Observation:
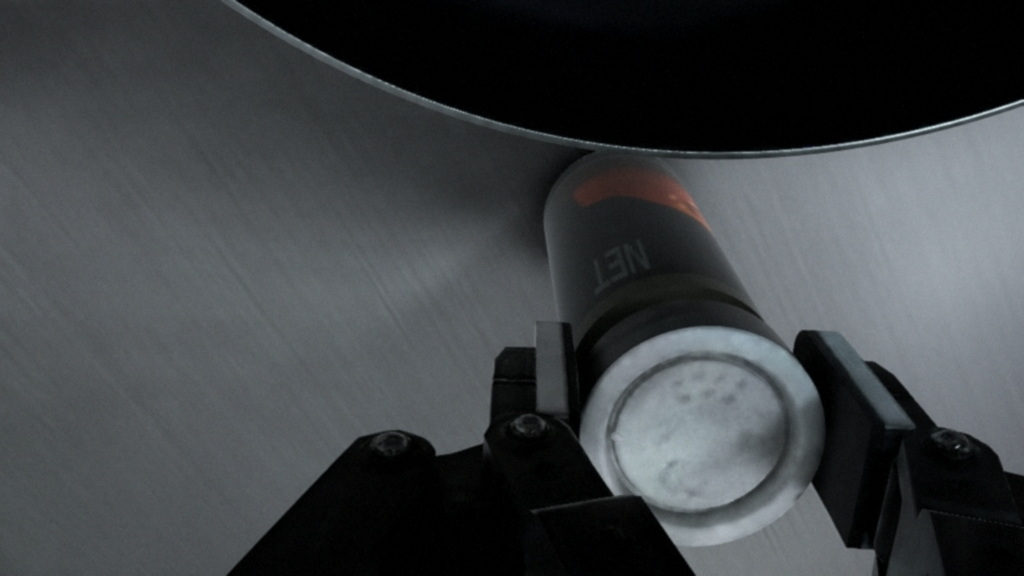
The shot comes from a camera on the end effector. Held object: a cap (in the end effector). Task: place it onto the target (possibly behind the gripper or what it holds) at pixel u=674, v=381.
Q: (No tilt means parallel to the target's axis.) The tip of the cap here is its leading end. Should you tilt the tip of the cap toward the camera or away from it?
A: toward
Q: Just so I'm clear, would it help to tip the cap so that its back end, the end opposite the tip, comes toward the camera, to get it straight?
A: No
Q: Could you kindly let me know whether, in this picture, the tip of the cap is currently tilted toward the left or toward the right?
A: The tip is tilted toward the left.
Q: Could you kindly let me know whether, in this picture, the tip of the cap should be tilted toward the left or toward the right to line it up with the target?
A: The tip should be tilted toward the right.
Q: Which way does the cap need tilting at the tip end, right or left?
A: Right
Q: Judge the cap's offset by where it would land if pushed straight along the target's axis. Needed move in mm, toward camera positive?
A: -3 mm
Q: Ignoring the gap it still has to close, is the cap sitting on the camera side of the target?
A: Yes
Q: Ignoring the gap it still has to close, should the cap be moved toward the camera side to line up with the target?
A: No
